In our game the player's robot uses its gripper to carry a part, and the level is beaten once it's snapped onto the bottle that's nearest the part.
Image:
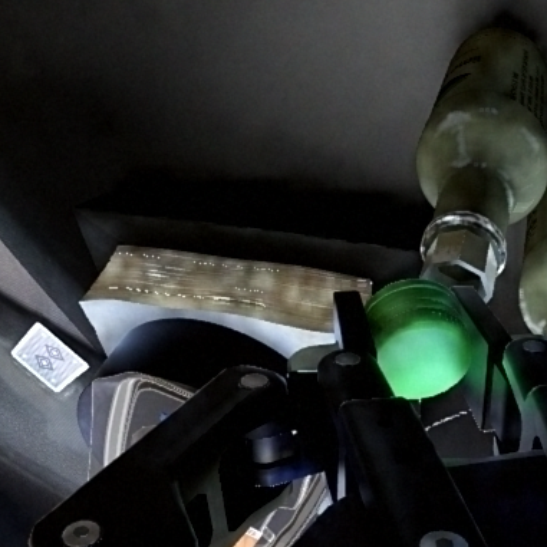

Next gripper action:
Swing the part's tail end 20.7 deg to the left and 6.1 deg away from the viewer, pivoting on its leading end. Move the part 10 mm to the right and 3 mm away from the viewer. Then guide it straight on.
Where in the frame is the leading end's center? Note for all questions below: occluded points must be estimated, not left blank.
[409, 316]
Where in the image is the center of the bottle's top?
[455, 289]
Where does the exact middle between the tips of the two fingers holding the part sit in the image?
[403, 320]
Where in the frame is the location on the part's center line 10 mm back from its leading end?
[416, 343]
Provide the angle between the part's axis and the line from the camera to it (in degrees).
41.7
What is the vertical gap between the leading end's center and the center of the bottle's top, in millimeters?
18
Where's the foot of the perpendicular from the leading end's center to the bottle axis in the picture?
[443, 336]
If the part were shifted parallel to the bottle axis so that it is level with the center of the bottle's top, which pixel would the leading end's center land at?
[423, 270]
